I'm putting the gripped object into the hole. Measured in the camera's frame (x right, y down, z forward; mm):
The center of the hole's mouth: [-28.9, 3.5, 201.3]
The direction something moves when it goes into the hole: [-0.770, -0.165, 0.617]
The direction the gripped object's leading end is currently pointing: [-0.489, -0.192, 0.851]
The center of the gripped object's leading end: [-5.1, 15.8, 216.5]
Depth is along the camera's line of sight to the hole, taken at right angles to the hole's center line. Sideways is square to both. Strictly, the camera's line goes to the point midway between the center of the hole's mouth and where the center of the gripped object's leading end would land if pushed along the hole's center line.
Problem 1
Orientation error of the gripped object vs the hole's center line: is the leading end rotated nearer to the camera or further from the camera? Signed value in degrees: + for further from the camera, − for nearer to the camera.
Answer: 20
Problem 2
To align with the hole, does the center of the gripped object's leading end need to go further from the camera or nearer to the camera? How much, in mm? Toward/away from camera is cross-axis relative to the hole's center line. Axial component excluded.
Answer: Nearer, 28 mm
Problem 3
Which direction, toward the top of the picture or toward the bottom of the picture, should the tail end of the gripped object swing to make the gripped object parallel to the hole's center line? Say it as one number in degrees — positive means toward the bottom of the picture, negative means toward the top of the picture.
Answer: -7
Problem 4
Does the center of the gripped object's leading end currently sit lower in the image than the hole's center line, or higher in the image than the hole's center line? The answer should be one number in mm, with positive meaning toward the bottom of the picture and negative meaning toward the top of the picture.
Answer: 5
